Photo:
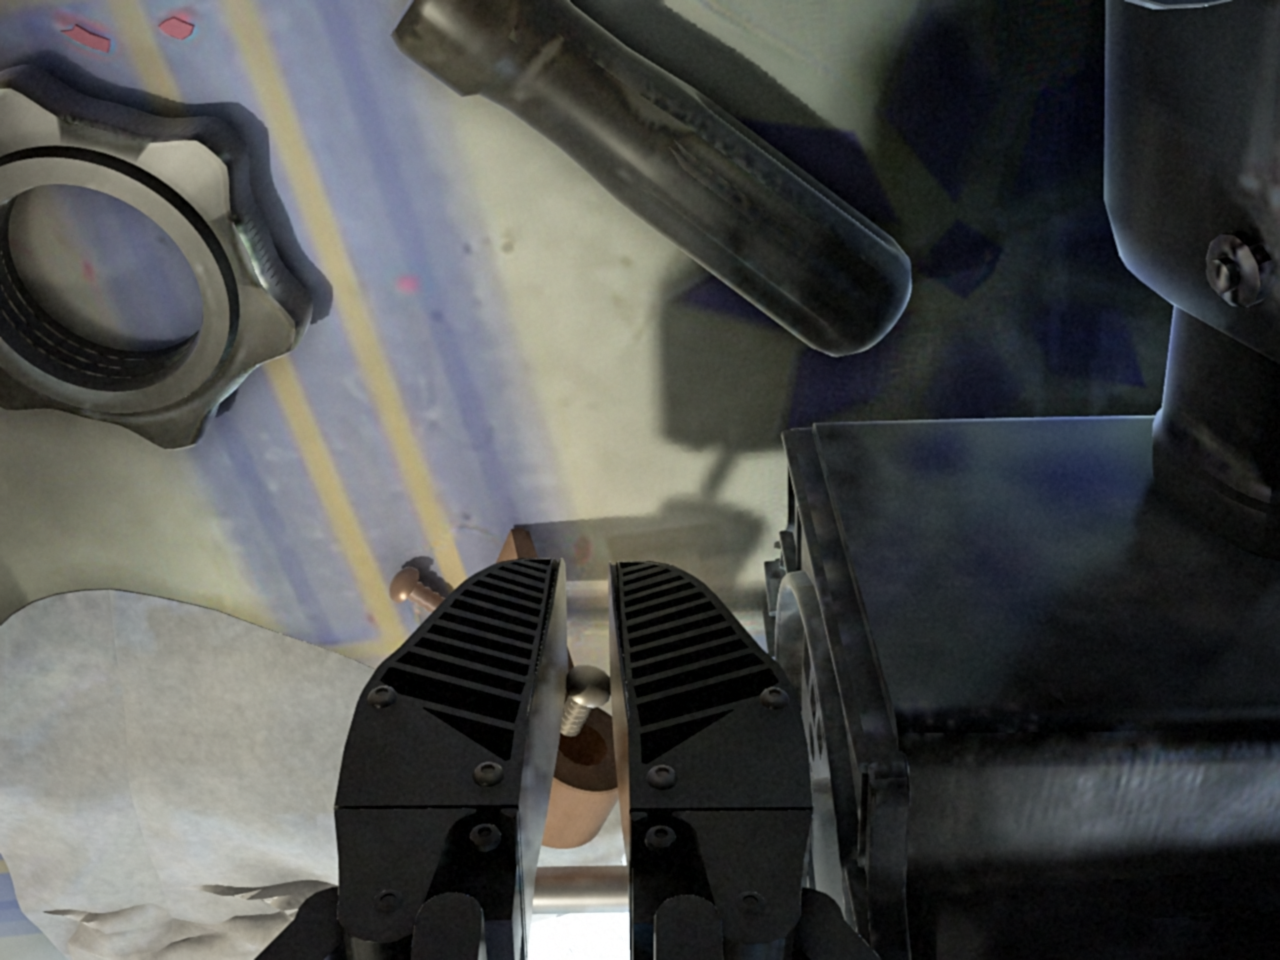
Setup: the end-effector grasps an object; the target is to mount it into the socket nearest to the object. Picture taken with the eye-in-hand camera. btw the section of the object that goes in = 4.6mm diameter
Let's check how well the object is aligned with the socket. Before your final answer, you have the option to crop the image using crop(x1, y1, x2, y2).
crop(500, 610, 650, 760)
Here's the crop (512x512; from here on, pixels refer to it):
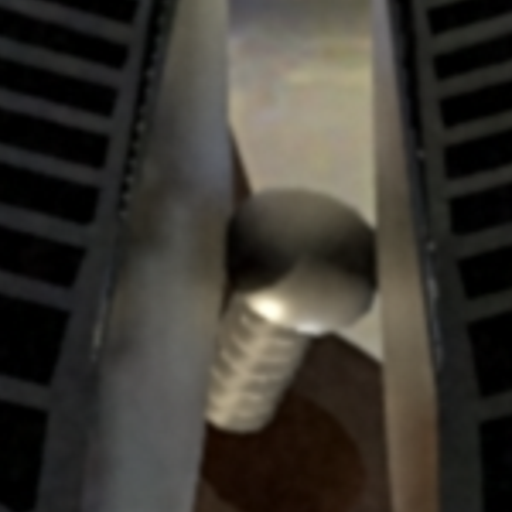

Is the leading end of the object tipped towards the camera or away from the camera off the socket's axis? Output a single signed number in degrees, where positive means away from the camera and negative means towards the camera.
5

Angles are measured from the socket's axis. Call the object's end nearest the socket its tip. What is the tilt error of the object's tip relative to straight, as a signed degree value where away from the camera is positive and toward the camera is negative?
+5°

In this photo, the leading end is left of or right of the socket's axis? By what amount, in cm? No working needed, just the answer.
left, 0.3 cm

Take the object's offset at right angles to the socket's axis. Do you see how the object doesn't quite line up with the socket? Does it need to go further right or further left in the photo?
It needs to go further right.

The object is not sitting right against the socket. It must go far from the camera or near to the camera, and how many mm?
Far from the camera, by 2 mm.

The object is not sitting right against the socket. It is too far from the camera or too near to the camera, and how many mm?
Too near to the camera, by 2 mm.
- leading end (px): (220, 417)
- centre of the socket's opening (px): (277, 455)
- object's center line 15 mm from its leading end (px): (316, 232)
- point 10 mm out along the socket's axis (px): (347, 327)
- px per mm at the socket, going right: 19.5
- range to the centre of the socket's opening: 23.1 cm
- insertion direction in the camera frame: [-0.38, 0.76, 0.53]
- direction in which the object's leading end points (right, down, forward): [-0.35, 0.72, 0.60]
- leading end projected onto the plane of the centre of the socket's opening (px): (206, 445)
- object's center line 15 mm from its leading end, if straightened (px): (327, 219)
